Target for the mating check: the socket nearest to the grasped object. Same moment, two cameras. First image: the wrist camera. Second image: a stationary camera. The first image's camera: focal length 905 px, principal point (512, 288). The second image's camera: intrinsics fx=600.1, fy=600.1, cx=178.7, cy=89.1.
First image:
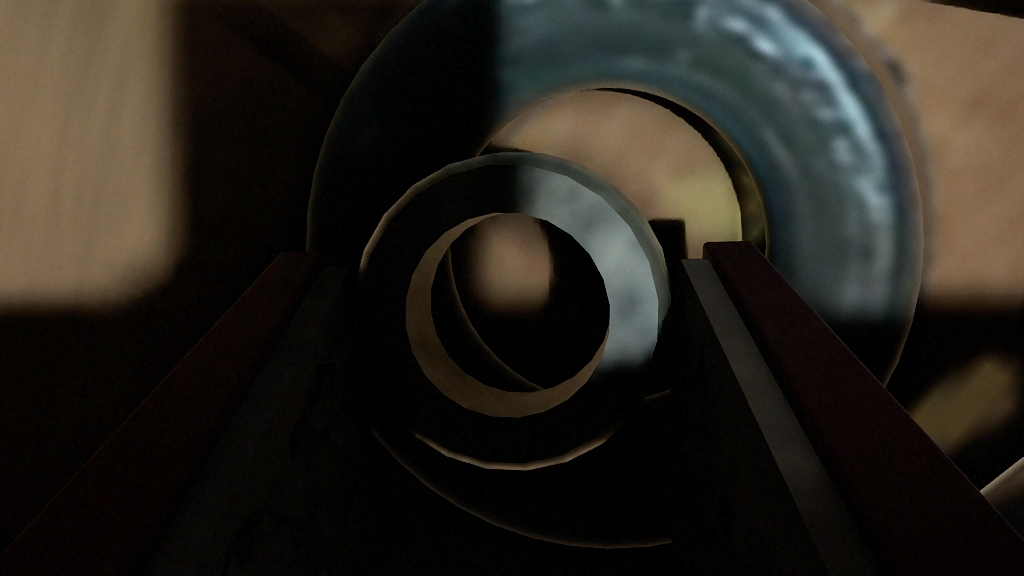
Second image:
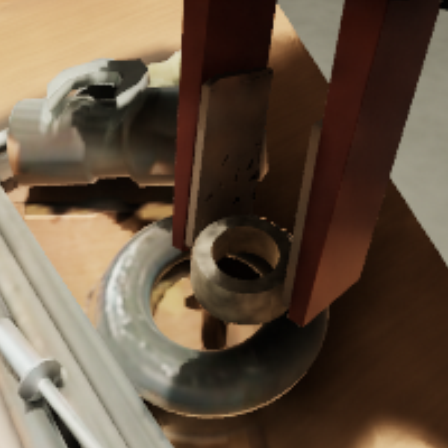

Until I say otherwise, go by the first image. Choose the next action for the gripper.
Swing the grasped object's tail end 2° right and 2° up in the image, pivoting on its leading end. Shift the grasped object 6.7 mm right and 4.3 mm up in the image. Then guide it straight in.
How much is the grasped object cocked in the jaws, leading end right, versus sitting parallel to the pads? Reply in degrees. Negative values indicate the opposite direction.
6
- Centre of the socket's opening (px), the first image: (607, 246)
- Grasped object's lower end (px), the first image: (520, 302)
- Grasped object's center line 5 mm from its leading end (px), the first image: (512, 310)
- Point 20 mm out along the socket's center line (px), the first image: (616, 248)
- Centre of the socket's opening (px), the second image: (208, 284)
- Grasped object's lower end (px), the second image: (243, 277)
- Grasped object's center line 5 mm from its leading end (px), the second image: (244, 262)
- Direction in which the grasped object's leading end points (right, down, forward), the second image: [0.03, 0.82, 0.57]
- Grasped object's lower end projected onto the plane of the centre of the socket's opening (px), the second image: (244, 288)
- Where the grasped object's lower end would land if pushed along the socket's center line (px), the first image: (523, 299)
